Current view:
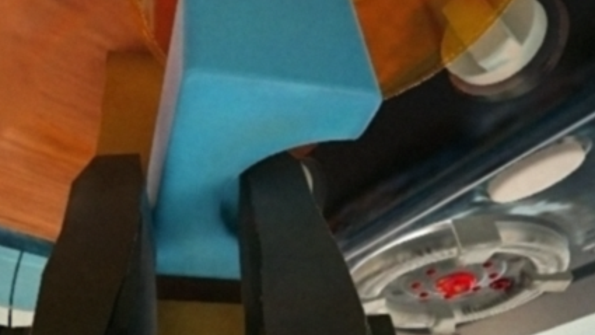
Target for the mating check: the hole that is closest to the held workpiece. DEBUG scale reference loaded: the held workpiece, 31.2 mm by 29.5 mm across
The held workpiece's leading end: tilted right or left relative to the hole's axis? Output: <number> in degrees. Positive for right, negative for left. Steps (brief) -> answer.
Leading end at (205, 225)
50 mm back along its center line: (256, 84)
If it were straight, that would be at (261, 83)
The difference has a component of 3.6 px left
At about 5.45 px/mm, that's 3.6 / 5.45 = 0.7 mm
Its tail end leans asin(0.7 / 50) = 1° that way, so its leading end points right
So: 1

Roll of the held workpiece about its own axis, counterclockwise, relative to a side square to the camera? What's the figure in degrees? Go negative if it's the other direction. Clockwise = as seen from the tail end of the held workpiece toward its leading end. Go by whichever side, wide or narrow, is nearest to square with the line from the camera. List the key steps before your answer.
Across its leading end, its midline runs from (145, 221) to (263, 230)
Square to the camera, that would run from (149, 205) to (262, 246)
So it's rolled about 18° counterclockwise
So: 18

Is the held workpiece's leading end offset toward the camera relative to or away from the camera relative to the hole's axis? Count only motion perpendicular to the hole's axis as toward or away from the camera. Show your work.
Leading end at (205, 225), hole at (198, 243)
Gap along the axis ≈ 3.4 mm
Pushed straight in, it lands at (202, 232)
Its miss has a component of 11.7 px away from the camera
Scale that way ≈ 3.3 px/mm
Offset = 11.7 / 3.3 = 3.5 mm
So: away

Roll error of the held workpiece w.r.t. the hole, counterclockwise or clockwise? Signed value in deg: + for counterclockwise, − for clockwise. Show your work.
Across its leading end, its midline runs from (145, 221) to (263, 230)
Matched to the hole, that would run from (145, 221) to (263, 229)
So it's rolled about 1° clockwise
So: -1

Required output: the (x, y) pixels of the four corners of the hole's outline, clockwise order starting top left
(135, 187), (254, 198), (267, 305), (129, 298)

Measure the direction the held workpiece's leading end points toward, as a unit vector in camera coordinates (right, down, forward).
[-0.19, 0.61, 0.77]

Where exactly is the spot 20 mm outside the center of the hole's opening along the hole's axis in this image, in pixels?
(215, 199)

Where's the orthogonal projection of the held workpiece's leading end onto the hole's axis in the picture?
(200, 236)
